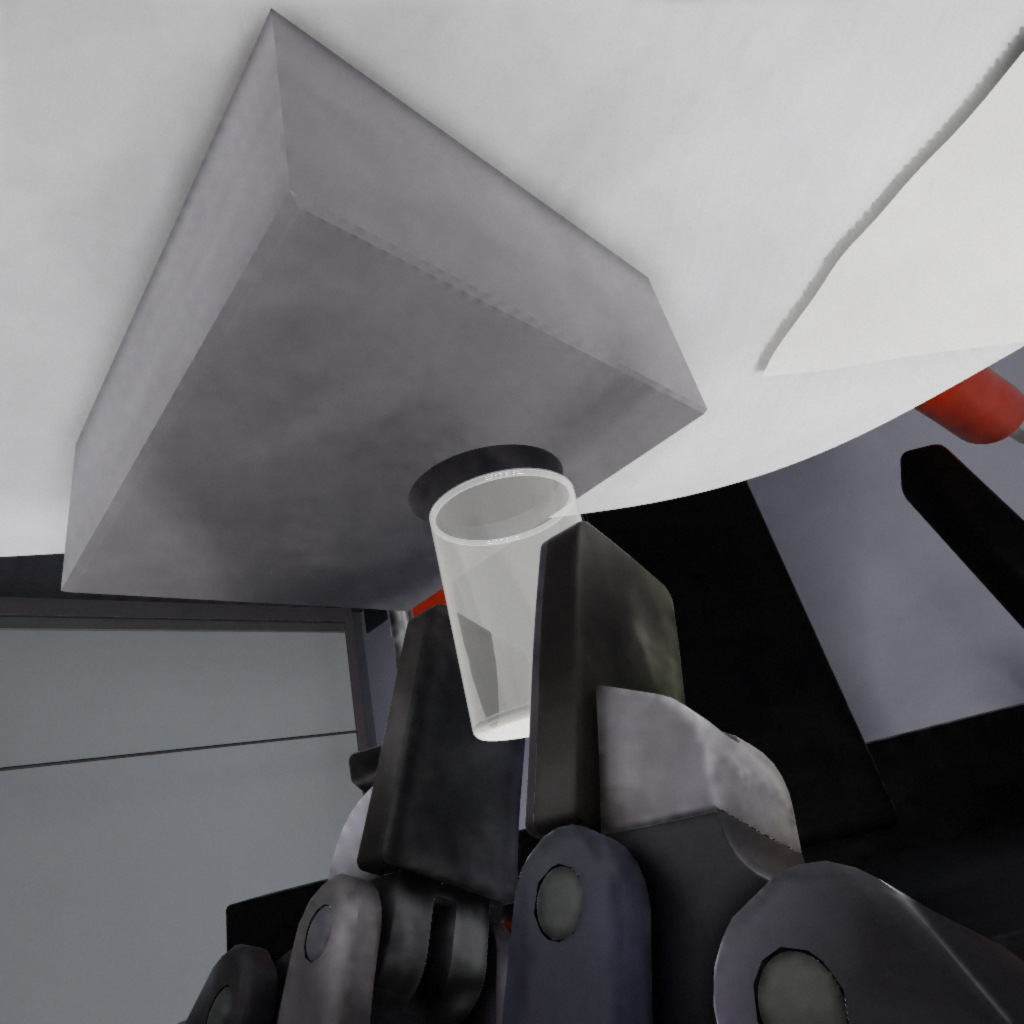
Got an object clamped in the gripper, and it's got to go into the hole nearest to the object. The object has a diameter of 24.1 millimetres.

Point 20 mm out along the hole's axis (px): x=515, y=607
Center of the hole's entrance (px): x=486, y=489
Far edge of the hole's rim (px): x=495, y=522
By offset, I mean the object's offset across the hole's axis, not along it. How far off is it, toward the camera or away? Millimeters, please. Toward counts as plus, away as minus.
-3.4 mm
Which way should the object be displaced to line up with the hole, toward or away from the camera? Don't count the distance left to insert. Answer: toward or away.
toward
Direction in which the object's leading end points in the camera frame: [-0.21, -0.87, 0.45]
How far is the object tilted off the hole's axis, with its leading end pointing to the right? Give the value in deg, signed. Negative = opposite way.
1
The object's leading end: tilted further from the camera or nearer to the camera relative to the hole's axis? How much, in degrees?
Further, 1°
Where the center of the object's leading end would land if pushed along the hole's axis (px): x=499, y=496
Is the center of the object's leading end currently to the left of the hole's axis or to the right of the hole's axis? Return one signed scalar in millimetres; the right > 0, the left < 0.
1.8
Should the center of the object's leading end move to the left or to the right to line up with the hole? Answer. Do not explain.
Left
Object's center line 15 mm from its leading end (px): x=522, y=593
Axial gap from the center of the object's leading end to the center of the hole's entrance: 2.1 mm
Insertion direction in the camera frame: [-0.22, -0.87, 0.44]
